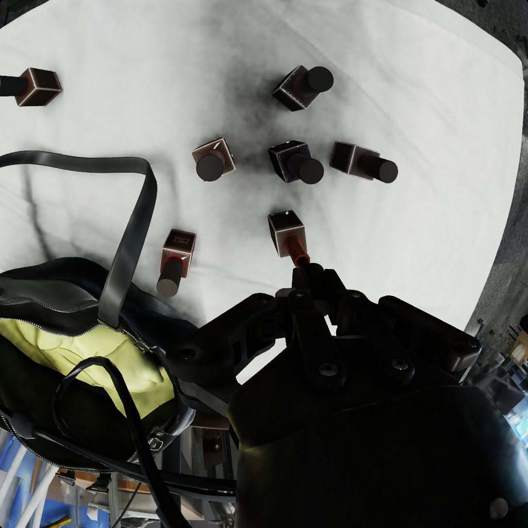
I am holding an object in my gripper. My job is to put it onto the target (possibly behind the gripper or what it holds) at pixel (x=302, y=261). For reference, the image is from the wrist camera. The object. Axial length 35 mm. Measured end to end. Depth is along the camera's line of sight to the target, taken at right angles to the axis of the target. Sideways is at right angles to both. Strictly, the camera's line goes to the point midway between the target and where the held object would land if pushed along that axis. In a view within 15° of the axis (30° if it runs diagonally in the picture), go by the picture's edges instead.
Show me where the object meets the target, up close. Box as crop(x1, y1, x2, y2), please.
crop(270, 230, 370, 330)
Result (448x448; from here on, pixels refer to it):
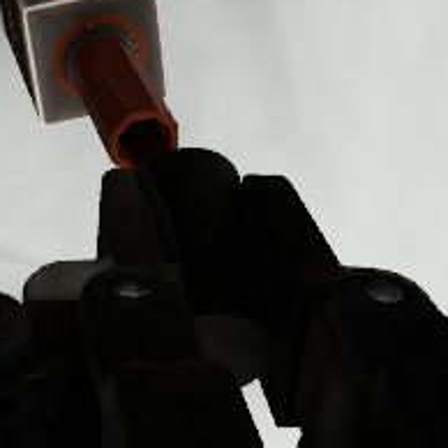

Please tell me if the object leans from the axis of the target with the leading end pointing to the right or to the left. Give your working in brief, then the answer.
Leading end at [187, 188]
30 mm back along its center line: [208, 331]
If it were straight, that would be at [250, 306]
The difference has a component of 48.5 px to the left
At about 7.41 px/mm, that's 48.5 / 7.41 = 6.5 mm
Its rear end leans asin(6.5 / 30) = 13° that way, so its leading end points to the right
Answer: Right

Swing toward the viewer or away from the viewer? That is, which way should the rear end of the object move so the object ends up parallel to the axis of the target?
Toward

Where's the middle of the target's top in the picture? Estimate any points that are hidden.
[144, 143]

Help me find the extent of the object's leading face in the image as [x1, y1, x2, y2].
[133, 145, 240, 229]

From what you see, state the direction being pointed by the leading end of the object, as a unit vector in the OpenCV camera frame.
[0.04, -0.62, 0.78]

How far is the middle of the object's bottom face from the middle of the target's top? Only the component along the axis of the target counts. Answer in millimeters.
16.1 mm

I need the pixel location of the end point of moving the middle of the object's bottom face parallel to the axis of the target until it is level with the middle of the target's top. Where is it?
[159, 137]
